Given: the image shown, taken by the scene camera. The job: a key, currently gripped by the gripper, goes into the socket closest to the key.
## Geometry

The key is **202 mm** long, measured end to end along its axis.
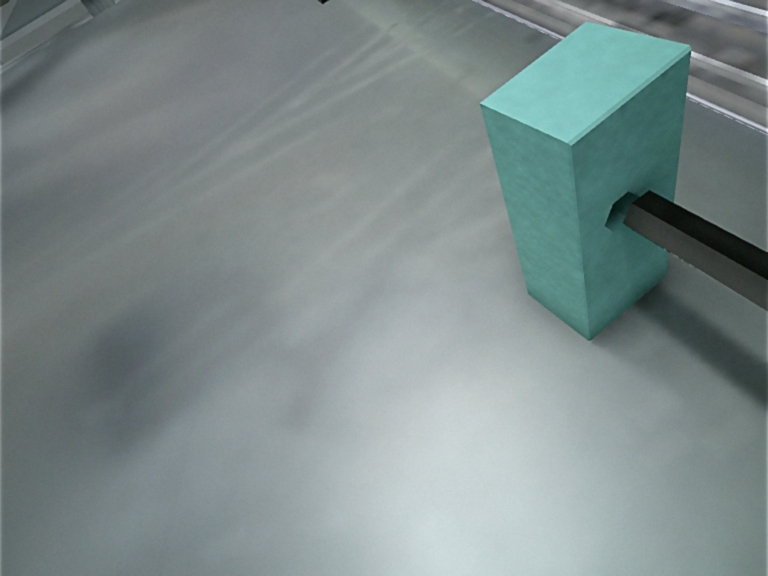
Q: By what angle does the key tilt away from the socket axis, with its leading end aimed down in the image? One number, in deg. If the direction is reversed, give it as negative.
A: -2
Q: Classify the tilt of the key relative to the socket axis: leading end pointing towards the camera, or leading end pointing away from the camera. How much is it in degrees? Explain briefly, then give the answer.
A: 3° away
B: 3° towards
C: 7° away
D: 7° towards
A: Leading end at (640, 210)
20 mm back along its center line: (732, 262)
If it were straight, that would be at (737, 259)
The difference has a component of 1.5 px towards the camera
At about 1.72 px/mm, that's 1.5 / 1.72 = 0.9 mm
Its rear end leans asin(0.9 / 20) = 3° that way, so its leading end points away from the camera
So: A
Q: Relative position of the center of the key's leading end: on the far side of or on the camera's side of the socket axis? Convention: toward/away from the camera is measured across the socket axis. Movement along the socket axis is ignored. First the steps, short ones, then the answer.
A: Leading end at (640, 210), socket at (622, 211)
Gap along the axis ≈ 1.4 mm
Pushed straight in, it lands at (634, 207)
Its miss has a component of 7.7 px away from the camera
Scale that way ≈ 2.26 px/mm
Offset = 7.7 / 2.26 = 3.4 mm
So: Far side
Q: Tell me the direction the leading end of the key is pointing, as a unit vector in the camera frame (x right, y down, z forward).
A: [-0.46, -0.57, 0.68]
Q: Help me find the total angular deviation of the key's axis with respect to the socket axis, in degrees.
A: 3
